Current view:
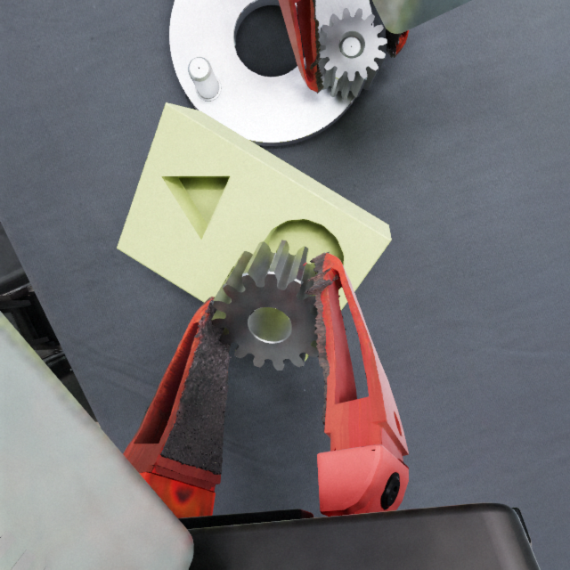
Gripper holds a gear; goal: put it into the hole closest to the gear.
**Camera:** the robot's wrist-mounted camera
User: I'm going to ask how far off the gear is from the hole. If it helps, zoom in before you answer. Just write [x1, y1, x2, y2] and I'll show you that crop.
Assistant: [190, 150, 380, 340]
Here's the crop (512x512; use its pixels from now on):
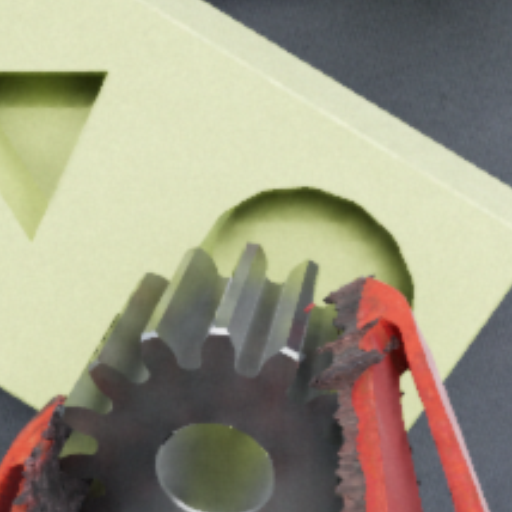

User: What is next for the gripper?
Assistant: Swing the gear's tail end 4 degrees to the left and 11 degrees toward the top of the picture, pivoting on its leading end. Move the gear 0.5 mm toward the bottom of the picture. Then push it straight in.

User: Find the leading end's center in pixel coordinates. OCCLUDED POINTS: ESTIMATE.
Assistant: (247, 370)

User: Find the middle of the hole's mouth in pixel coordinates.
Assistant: (298, 301)

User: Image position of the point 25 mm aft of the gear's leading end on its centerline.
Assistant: (215, 472)

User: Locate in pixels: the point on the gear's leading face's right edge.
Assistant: (389, 377)

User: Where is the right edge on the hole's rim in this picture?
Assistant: (414, 309)

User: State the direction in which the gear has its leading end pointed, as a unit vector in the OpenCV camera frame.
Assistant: [0.16, -0.52, 0.84]

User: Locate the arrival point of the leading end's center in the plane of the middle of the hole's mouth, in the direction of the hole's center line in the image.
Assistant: (297, 298)

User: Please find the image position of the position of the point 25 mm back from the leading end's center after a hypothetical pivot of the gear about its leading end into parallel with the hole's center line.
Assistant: (200, 438)
